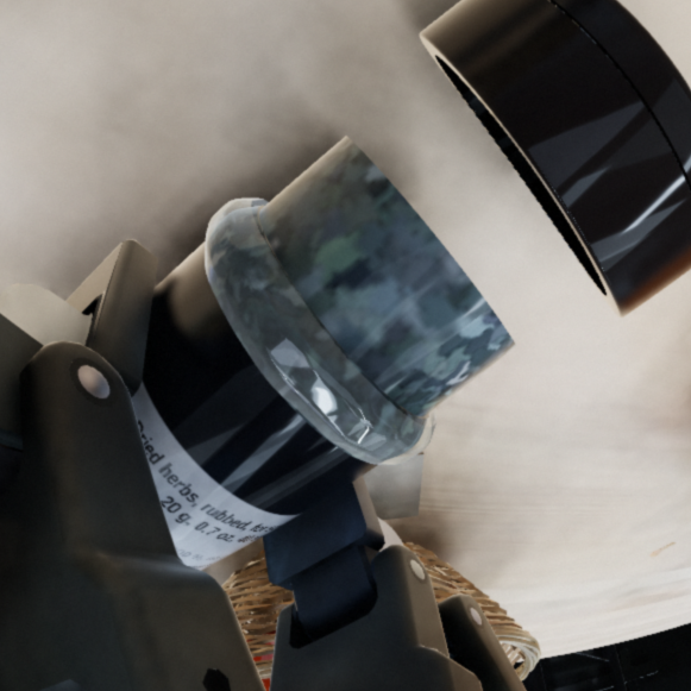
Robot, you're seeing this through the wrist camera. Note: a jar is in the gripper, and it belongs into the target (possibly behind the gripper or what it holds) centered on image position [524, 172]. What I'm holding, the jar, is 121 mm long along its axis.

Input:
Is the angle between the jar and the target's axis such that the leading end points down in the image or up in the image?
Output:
Up
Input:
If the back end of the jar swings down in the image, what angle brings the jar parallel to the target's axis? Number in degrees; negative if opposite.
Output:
-4
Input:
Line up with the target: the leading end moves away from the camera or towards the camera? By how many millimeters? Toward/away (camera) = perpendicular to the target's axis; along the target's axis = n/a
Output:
Can't tell exactly from this view: somewhere between 11.0 mm towards and 5.0 mm away. A closer look or another angle would help.
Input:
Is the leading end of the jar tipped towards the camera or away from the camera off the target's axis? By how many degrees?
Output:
Away, 11 degrees
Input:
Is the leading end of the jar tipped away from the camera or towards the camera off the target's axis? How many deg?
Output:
Away, 11 degrees
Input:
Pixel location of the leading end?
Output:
(432, 240)
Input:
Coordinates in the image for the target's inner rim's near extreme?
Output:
(531, 167)
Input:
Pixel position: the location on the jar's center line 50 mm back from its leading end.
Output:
(202, 421)
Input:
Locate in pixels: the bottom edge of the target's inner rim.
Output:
(602, 293)
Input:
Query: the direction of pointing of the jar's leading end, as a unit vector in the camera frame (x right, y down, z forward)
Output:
[0.75, -0.63, -0.22]
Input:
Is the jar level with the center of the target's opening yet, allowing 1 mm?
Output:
No
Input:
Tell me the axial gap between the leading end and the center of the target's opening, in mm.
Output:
17.5 mm
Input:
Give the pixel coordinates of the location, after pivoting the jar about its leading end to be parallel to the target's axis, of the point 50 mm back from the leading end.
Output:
(215, 389)
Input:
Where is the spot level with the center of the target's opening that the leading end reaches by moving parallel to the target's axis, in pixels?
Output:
(524, 173)
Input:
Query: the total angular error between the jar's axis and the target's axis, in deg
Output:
12 degrees
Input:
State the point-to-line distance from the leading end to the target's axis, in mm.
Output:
1.8 mm
